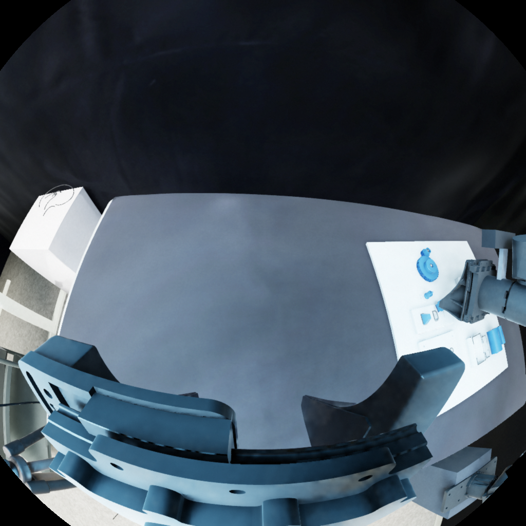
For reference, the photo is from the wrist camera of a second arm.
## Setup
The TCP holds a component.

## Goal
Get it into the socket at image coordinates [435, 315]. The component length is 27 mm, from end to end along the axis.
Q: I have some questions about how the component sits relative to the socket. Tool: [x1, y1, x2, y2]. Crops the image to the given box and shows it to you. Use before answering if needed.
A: [370, 260, 470, 360]
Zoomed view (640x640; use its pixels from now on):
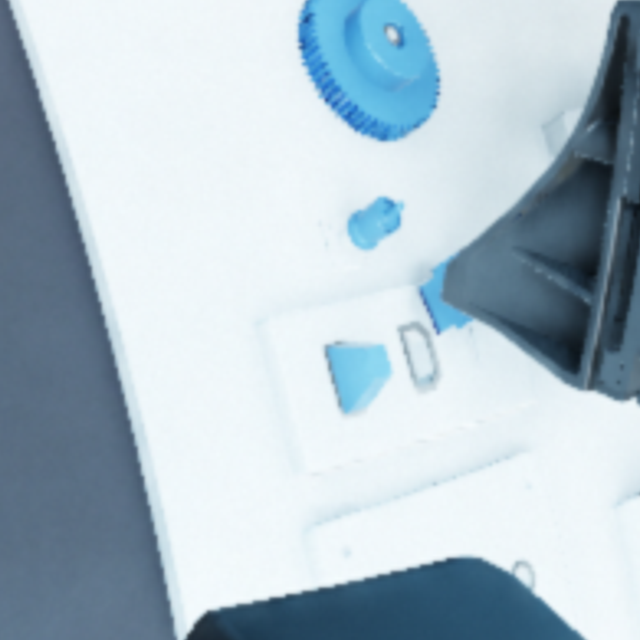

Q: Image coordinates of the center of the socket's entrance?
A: [421, 356]

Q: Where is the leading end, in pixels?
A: [434, 308]

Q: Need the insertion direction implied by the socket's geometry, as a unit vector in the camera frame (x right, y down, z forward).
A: [-0.04, 0.49, 0.87]

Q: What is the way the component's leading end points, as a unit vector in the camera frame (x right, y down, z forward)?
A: [-0.06, 0.54, 0.84]

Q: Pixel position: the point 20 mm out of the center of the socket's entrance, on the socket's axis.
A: [461, 335]

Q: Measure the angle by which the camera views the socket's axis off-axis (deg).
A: 47.0

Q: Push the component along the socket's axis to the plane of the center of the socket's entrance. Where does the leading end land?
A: [410, 322]
